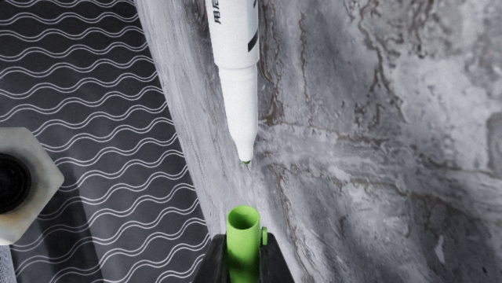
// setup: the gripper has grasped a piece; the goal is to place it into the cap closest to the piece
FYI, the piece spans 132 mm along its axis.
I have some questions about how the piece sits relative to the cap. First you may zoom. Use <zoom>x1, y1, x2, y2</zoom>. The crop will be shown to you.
<zoom>150, 20, 370, 240</zoom>
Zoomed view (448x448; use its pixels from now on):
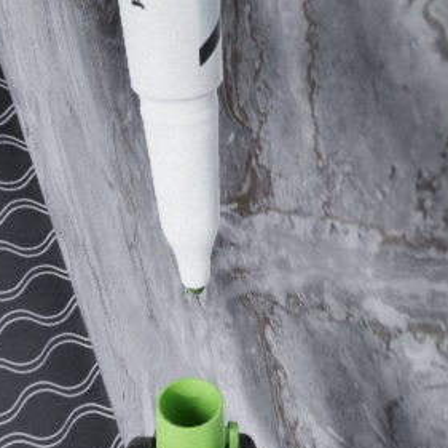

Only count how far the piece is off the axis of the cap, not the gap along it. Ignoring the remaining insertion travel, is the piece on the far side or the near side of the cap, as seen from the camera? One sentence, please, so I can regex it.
It is on the far side.

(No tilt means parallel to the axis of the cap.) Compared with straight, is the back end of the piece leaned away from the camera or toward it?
Toward the camera

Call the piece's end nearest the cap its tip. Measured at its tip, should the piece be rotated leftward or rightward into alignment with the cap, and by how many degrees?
Leftward, 3°

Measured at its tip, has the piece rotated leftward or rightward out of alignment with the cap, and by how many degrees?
Rightward, 3°
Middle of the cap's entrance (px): (189, 402)
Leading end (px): (197, 293)
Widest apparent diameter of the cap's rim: 59 px
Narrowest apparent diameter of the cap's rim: 46 px
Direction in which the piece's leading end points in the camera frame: [0.06, 0.77, 0.63]
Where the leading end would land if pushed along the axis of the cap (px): (198, 380)
